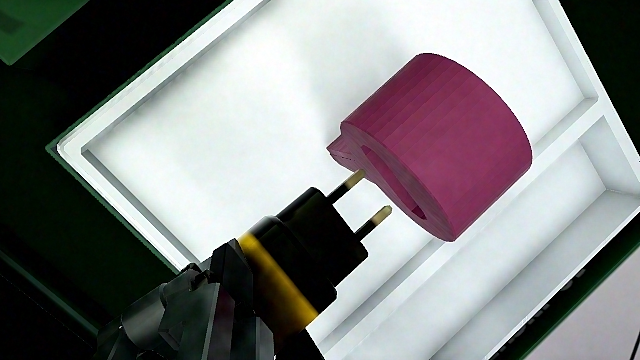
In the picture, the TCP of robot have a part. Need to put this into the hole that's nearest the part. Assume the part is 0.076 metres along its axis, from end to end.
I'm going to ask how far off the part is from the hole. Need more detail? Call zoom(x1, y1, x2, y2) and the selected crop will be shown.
zoom(250, 100, 500, 350)
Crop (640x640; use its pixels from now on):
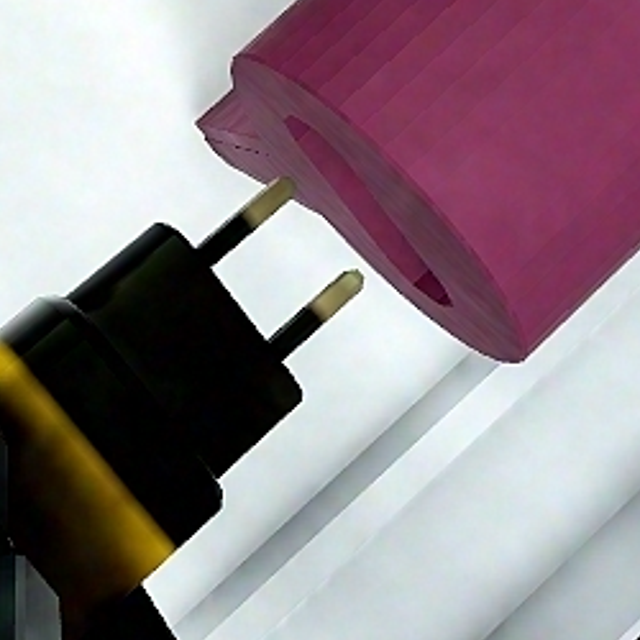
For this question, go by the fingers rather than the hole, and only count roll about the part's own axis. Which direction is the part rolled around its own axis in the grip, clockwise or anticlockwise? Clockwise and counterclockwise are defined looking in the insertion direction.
Anticlockwise
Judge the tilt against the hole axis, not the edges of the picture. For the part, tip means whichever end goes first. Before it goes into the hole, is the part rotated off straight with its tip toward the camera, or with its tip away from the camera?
It's rotated with its tip away from the camera.
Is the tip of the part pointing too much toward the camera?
No
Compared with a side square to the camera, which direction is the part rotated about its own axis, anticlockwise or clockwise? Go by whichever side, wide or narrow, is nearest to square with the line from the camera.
Clockwise
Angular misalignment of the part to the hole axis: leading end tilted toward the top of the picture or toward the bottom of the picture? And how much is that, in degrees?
Down, 1°
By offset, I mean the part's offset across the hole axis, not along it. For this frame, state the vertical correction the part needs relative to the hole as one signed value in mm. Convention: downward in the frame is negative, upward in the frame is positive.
-2.6 mm
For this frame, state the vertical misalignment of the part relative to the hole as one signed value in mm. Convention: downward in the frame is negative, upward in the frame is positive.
+2.6 mm
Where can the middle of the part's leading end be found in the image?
(326, 228)
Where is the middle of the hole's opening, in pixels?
(368, 213)
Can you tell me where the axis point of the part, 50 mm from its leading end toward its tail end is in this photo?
(71, 452)
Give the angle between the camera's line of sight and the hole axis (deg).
78°
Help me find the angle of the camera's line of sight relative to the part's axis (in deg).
73°
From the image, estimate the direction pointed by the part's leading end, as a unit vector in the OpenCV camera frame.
[0.75, -0.63, 0.22]
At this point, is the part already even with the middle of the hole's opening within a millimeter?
No
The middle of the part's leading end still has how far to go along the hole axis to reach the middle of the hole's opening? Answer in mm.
6.3 mm
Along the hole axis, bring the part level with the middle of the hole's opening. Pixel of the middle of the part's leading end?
(356, 200)
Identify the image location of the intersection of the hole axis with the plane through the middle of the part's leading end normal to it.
(338, 241)
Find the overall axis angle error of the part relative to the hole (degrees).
7°
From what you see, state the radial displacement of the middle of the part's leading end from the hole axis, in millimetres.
2.6 mm
